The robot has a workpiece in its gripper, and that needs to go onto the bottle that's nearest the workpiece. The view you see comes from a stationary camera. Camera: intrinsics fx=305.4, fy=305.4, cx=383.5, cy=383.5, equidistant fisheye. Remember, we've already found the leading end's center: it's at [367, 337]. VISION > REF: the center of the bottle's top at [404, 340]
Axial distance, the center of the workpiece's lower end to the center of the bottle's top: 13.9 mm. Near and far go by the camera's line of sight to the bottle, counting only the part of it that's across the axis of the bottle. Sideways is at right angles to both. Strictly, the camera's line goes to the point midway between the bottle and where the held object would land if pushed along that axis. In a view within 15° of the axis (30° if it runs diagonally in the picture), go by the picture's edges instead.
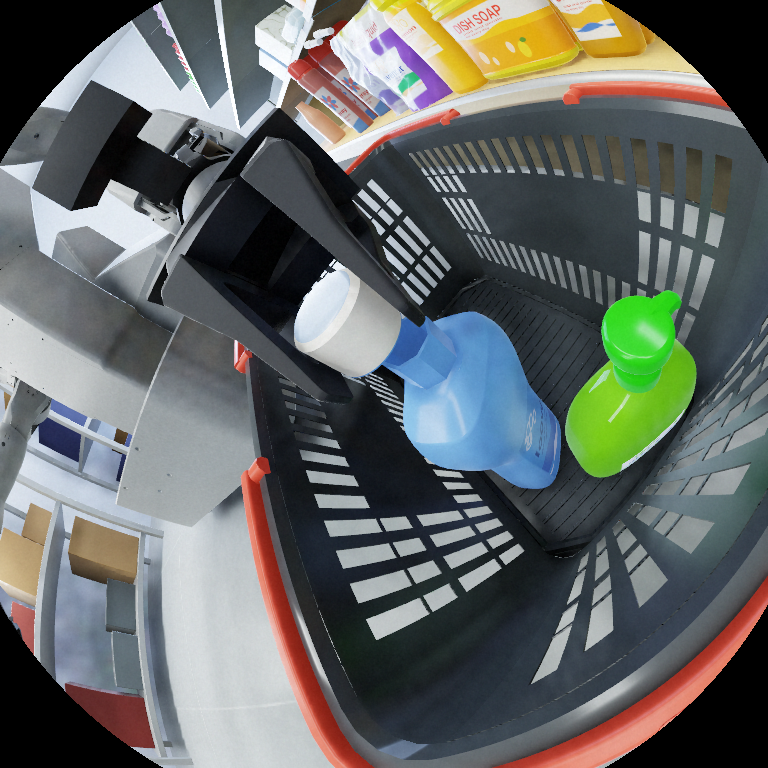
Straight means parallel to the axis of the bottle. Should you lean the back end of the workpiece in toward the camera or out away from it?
away
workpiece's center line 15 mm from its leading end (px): [335, 315]
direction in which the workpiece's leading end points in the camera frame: [0.64, 0.36, 0.68]
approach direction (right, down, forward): [0.66, 0.40, 0.63]
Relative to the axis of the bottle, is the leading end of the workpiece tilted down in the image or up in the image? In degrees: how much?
1° up
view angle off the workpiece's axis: 54°
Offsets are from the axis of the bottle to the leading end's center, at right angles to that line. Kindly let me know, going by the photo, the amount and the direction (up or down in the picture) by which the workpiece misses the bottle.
Down, 6.8 mm
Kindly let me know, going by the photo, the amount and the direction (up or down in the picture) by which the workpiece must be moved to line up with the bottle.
Up, 6.8 mm
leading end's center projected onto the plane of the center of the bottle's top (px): [394, 356]
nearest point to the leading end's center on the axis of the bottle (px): [378, 320]
